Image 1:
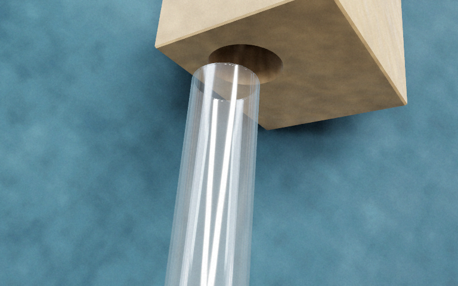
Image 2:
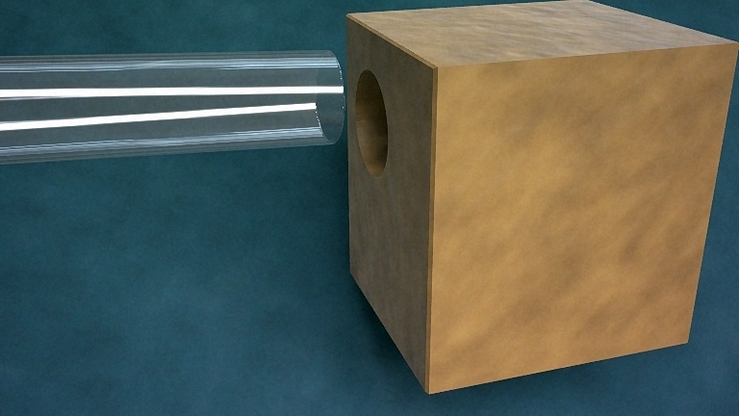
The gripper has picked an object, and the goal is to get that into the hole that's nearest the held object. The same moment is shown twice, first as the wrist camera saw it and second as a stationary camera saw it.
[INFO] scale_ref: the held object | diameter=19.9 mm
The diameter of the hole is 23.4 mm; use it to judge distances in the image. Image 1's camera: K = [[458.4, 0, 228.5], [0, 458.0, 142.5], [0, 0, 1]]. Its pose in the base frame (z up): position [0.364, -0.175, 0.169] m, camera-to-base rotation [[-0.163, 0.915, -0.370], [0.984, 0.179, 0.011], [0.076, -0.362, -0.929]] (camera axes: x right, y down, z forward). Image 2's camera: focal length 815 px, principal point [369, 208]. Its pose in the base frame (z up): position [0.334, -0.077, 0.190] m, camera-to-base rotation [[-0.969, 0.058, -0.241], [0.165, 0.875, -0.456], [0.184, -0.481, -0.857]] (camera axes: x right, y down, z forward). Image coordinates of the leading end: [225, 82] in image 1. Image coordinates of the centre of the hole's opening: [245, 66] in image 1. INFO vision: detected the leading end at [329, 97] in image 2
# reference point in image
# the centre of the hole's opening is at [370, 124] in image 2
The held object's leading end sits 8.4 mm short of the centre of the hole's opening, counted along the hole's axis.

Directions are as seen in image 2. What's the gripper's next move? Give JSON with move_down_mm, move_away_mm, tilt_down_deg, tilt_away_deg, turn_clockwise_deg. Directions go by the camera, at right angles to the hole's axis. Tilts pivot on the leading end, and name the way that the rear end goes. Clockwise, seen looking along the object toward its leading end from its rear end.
{"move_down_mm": 6.5, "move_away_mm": -0.1, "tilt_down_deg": 3, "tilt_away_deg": 4, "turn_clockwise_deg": 0}
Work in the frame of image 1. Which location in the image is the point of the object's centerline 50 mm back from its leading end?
[209, 253]
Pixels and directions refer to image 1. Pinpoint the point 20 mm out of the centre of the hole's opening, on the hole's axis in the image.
[239, 125]
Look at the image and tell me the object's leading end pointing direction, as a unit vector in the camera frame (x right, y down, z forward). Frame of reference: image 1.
[0.07, -0.89, 0.45]
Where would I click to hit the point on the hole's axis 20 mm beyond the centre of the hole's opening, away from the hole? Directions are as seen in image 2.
[279, 133]
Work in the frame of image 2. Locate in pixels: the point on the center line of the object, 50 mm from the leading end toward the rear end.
[81, 107]
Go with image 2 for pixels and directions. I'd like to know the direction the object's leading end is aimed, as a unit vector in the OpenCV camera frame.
[0.93, -0.09, 0.35]
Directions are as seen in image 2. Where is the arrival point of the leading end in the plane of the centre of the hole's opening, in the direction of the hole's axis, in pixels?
[367, 94]
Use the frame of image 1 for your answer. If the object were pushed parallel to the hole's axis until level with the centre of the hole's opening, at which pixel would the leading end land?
[228, 57]
